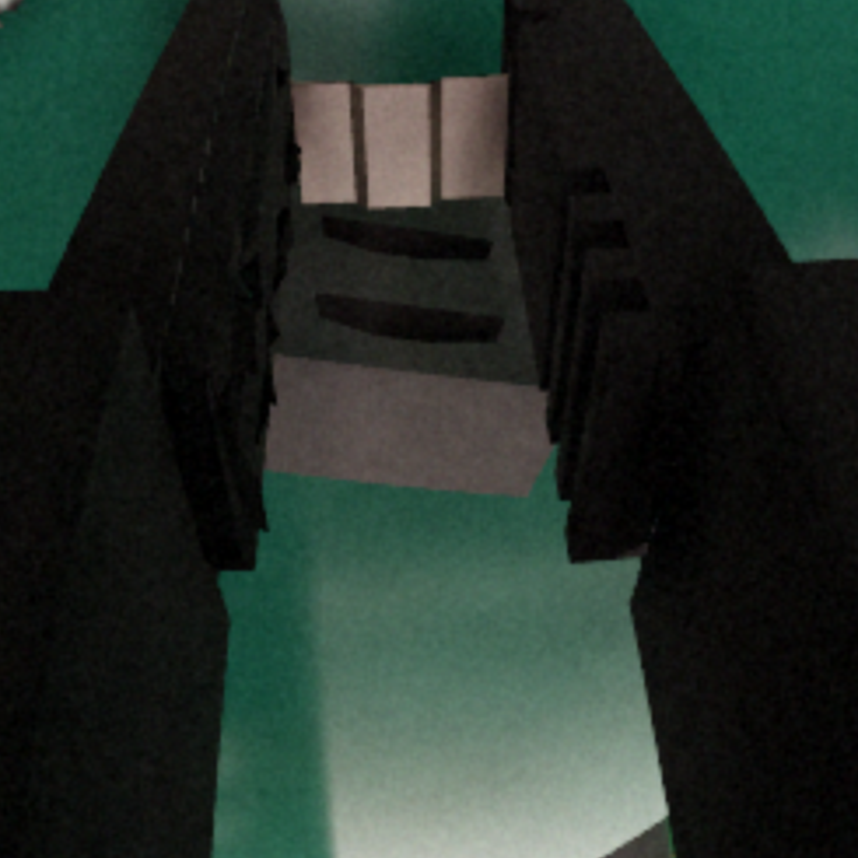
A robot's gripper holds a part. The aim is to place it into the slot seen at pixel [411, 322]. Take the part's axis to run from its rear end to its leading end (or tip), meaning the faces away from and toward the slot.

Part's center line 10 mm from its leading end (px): [405, 78]
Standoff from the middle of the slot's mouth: 19.5 mm
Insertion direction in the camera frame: [-0.20, 0.78, 0.59]
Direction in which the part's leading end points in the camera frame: [0.03, 0.83, 0.55]
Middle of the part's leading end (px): [408, 195]
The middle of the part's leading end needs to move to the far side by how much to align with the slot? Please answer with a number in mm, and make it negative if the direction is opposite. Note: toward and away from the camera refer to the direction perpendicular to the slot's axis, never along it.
7.0
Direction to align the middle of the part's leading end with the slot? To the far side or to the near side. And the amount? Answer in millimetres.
7.0 mm to the far side
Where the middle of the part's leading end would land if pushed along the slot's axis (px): [362, 364]
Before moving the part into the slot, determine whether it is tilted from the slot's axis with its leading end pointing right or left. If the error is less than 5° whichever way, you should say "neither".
Right
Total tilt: 14°
